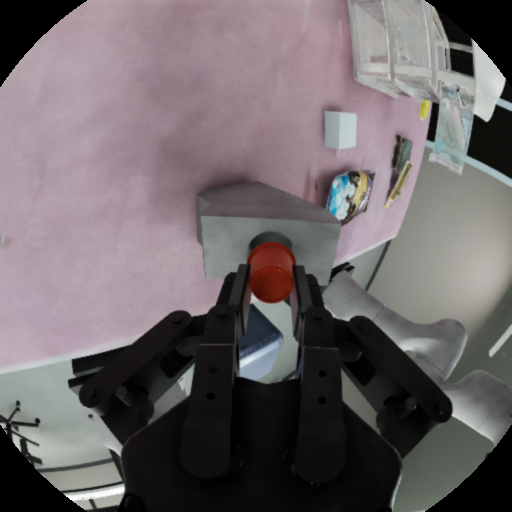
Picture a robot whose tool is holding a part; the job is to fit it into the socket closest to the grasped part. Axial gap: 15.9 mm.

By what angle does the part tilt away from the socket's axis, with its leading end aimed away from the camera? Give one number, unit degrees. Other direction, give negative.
10
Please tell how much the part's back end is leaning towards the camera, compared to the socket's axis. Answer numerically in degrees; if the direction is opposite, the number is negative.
10
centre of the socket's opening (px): (270, 253)
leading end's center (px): (271, 265)
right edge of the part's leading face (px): (296, 265)
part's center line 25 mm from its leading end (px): (271, 282)
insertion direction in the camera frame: [0.06, -0.47, 0.88]
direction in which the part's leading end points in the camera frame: [0.07, -0.31, 0.95]
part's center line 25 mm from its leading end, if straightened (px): (271, 289)
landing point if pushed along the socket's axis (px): (271, 254)
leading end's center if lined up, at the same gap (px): (270, 265)
